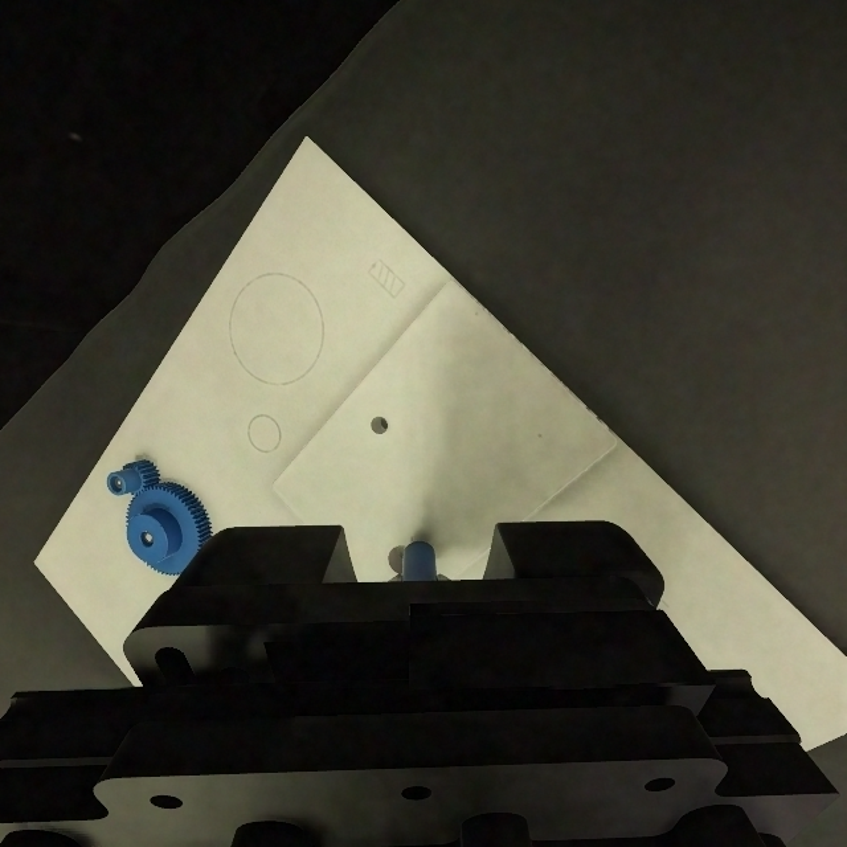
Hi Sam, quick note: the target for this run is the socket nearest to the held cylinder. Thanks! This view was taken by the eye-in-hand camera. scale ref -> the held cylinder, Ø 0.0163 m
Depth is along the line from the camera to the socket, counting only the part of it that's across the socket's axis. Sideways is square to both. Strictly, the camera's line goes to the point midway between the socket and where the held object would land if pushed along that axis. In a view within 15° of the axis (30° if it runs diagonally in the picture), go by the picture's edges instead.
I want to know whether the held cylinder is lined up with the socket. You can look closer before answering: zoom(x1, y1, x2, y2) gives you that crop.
zoom(350, 470, 490, 610)
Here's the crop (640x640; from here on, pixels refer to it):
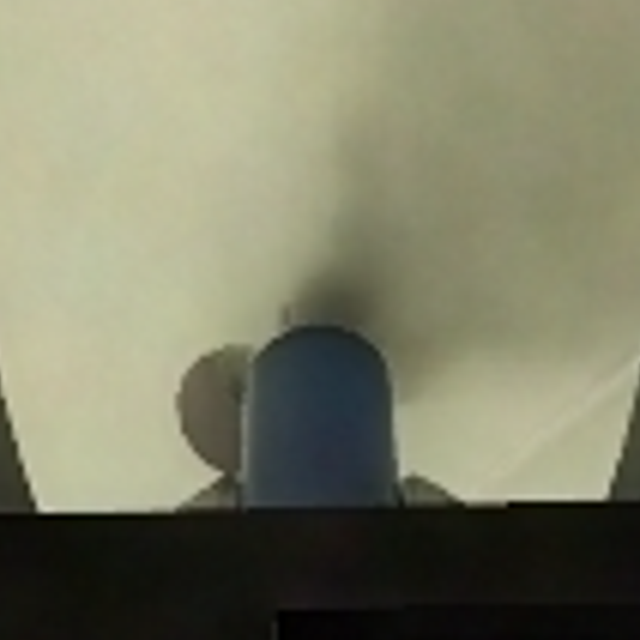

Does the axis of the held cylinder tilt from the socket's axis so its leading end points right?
No

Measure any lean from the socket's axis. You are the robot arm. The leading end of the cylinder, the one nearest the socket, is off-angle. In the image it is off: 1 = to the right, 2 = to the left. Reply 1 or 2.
2

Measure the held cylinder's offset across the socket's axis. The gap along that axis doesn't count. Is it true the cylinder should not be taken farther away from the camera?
No
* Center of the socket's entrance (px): (245, 414)
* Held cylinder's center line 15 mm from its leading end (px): (319, 478)
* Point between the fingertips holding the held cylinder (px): (314, 515)
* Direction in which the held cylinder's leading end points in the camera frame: [-0.02, -0.27, 0.96]
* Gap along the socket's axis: 4 mm
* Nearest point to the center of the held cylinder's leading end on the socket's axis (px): (235, 431)
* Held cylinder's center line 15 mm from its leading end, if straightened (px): (281, 458)
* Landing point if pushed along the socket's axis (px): (326, 369)
